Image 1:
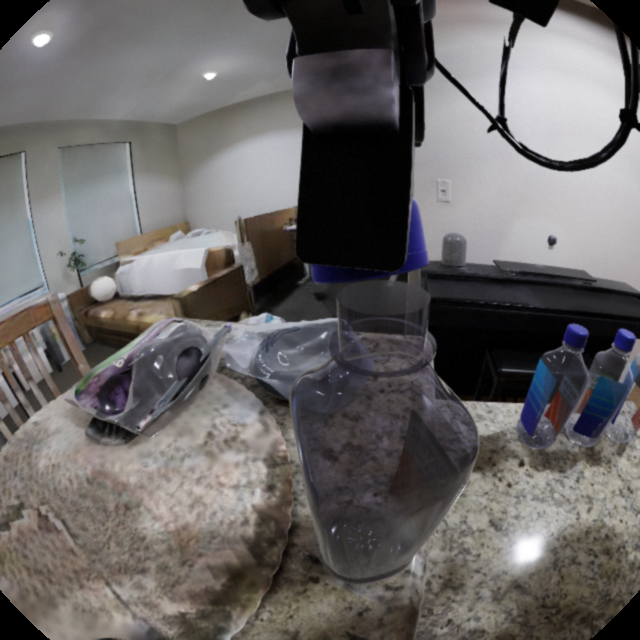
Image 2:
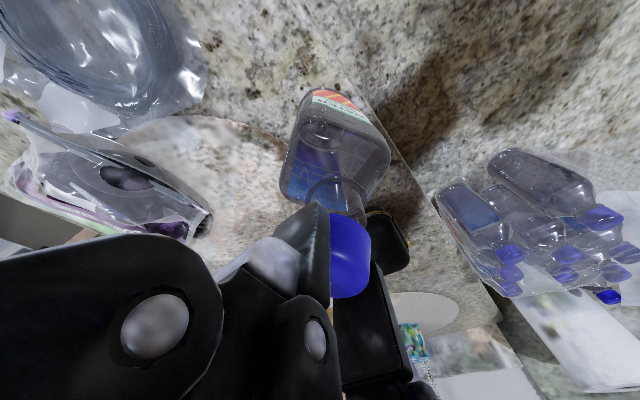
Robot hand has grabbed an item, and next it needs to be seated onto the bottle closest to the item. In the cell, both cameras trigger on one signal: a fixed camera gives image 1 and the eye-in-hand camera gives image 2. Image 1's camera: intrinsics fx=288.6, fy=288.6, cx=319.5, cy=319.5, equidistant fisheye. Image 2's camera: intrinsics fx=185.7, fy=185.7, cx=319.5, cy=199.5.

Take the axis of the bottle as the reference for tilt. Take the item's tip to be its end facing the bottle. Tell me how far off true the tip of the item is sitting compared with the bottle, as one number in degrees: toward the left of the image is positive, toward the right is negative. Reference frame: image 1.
-9°
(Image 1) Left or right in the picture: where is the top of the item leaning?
Left
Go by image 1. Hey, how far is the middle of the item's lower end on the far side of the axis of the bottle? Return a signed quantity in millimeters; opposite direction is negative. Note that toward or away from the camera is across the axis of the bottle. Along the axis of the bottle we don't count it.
+0.2
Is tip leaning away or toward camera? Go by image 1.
toward
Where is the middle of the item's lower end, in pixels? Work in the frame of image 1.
(371, 272)
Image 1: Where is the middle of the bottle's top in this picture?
(383, 294)
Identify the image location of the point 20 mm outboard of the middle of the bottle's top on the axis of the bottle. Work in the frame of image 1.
(383, 220)
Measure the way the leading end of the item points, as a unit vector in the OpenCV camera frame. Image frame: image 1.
[0.19, 0.96, 0.23]
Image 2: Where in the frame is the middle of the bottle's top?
(338, 225)
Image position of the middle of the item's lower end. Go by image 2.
(333, 239)
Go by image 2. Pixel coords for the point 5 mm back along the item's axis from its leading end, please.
(331, 249)
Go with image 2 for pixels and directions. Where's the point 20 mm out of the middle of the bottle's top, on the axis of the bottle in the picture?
(343, 265)
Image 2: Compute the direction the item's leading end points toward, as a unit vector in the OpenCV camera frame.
[0.23, -0.59, 0.77]
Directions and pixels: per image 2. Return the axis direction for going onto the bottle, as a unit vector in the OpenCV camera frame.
[-0.01, -0.62, 0.78]
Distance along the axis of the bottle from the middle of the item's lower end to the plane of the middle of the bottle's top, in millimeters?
6.3 mm
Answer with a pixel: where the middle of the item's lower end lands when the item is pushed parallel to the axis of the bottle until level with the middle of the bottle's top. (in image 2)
(332, 228)
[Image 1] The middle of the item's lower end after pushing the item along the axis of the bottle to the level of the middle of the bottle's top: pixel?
(371, 294)
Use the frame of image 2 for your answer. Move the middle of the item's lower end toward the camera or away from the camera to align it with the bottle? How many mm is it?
Toward, 2.0 mm
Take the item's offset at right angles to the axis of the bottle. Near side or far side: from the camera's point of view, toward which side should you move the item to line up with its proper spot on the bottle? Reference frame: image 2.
Near side
